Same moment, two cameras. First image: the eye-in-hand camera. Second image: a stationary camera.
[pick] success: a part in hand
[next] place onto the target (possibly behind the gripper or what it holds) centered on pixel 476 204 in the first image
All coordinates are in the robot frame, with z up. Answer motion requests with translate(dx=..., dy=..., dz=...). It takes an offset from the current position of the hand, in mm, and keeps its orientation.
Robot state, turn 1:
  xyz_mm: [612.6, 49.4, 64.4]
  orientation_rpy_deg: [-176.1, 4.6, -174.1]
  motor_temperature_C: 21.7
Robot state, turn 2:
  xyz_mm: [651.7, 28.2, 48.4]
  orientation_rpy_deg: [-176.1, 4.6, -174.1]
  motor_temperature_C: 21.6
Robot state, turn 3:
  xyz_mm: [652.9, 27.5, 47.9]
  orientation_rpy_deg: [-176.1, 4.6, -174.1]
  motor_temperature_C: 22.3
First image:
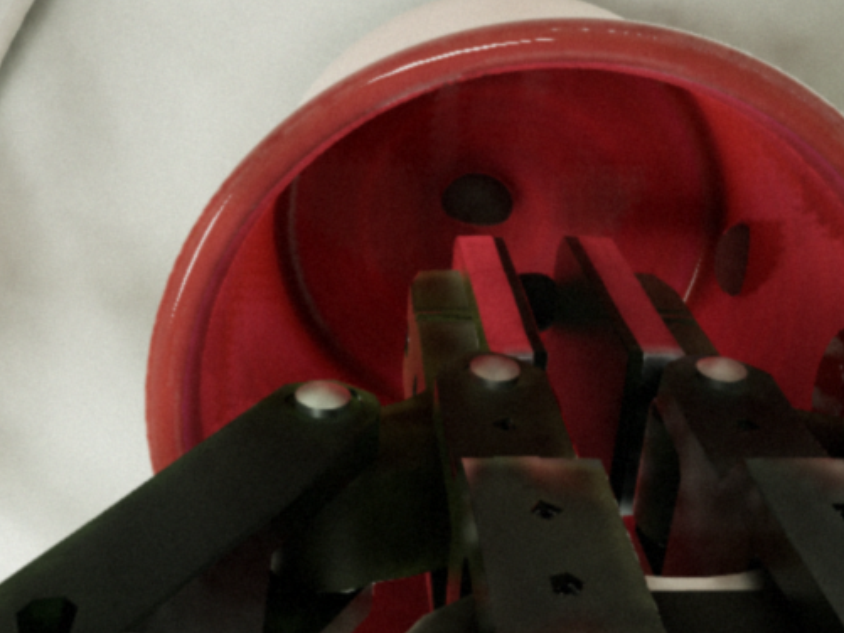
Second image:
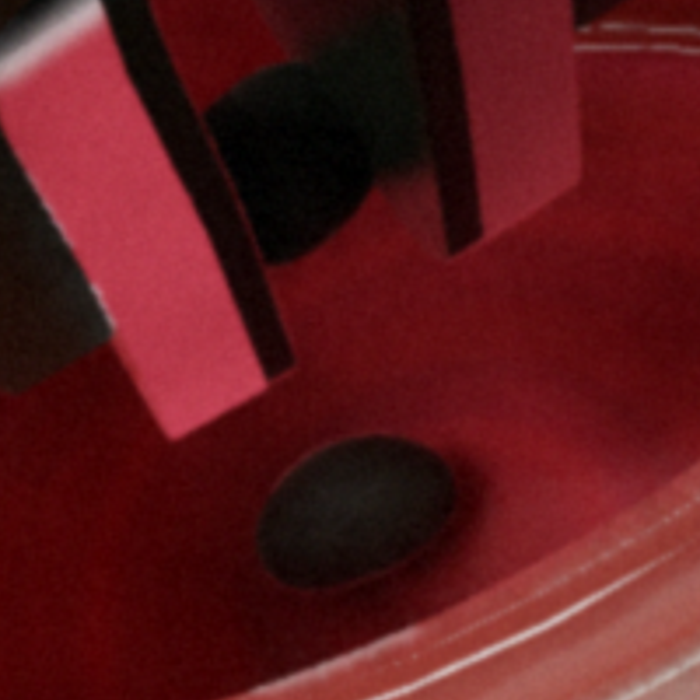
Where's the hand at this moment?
[652.9, 27.5, 47.9]
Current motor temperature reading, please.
22.3 C
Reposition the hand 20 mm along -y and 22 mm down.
translate(dx=0.0, dy=-20.0, dz=-22.0)
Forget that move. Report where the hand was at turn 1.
[612.6, 49.4, 64.4]
